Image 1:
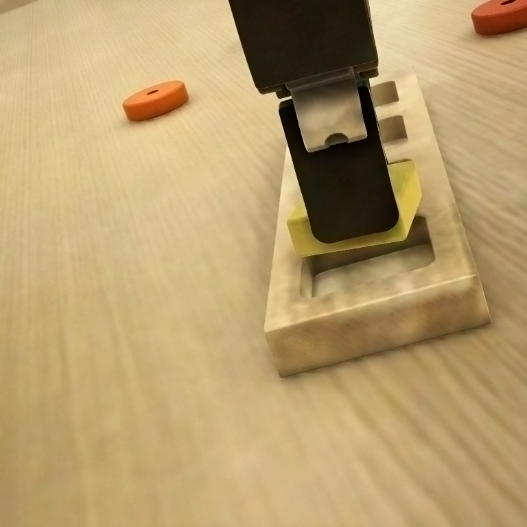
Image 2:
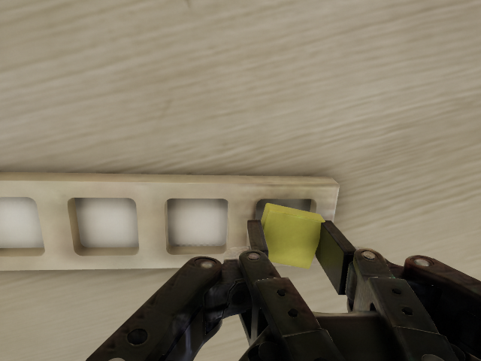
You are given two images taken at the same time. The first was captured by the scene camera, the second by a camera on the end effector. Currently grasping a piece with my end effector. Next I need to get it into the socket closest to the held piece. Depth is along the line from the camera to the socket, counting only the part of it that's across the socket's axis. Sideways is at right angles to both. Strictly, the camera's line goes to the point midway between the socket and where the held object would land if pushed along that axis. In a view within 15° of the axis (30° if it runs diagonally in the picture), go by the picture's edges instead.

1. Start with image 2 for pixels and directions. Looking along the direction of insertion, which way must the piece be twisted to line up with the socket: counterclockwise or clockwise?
counterclockwise

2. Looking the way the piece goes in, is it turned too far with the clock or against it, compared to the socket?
With it

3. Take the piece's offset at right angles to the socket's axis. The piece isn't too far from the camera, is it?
No, it isn't.

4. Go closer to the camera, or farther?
Farther.

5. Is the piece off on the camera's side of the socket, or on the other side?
the camera's side

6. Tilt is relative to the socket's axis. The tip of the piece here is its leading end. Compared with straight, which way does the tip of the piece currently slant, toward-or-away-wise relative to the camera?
Away from the camera

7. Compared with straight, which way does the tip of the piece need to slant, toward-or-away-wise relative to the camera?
Toward the camera
